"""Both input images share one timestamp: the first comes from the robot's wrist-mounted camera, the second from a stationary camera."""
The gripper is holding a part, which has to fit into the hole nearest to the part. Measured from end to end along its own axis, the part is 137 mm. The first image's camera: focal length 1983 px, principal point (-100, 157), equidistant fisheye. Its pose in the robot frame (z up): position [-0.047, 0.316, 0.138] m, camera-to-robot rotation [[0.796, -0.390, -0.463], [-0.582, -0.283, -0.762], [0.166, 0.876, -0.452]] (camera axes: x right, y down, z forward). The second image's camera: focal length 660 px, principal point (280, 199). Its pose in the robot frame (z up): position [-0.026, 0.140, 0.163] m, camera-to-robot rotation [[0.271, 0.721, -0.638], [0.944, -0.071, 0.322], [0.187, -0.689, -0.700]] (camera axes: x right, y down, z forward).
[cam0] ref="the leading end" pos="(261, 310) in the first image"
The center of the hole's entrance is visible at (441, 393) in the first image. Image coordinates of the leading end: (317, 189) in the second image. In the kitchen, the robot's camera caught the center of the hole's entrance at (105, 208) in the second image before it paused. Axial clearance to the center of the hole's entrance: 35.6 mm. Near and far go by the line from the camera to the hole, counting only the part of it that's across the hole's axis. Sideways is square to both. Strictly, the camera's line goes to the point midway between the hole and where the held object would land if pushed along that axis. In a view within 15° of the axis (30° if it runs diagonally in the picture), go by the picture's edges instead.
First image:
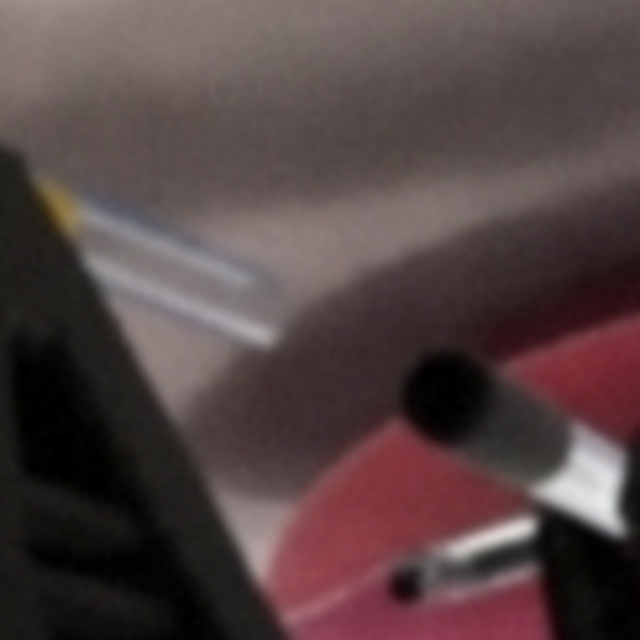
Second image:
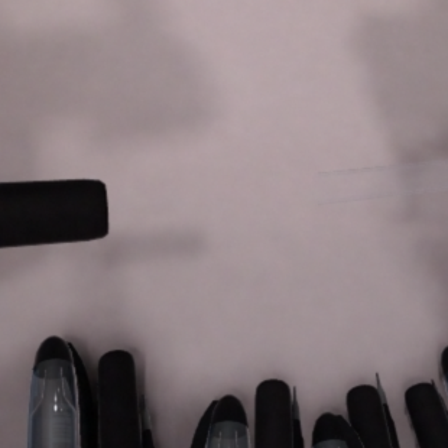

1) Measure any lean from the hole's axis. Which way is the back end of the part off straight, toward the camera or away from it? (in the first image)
Toward the camera, by 3°.

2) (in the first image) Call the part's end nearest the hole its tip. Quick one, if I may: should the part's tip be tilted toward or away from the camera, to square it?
Toward

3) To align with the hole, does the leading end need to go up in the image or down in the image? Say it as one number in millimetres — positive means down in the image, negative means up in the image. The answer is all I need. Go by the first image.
-1.9

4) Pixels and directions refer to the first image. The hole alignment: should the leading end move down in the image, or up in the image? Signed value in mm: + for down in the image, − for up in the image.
-1.9

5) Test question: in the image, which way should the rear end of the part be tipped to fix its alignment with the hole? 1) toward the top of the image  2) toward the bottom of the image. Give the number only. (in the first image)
1

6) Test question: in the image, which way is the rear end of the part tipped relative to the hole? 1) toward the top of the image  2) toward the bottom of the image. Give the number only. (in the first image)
2

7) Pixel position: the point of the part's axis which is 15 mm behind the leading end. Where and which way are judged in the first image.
(166, 271)

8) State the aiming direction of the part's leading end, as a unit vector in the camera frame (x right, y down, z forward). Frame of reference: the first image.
[0.59, 0.25, 0.77]

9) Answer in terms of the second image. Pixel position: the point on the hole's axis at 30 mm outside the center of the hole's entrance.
(287, 201)

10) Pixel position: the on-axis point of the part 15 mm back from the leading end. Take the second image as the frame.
(395, 180)

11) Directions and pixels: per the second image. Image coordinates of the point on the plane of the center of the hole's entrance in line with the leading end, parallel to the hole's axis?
(105, 196)

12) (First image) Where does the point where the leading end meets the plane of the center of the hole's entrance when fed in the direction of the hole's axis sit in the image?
(432, 411)
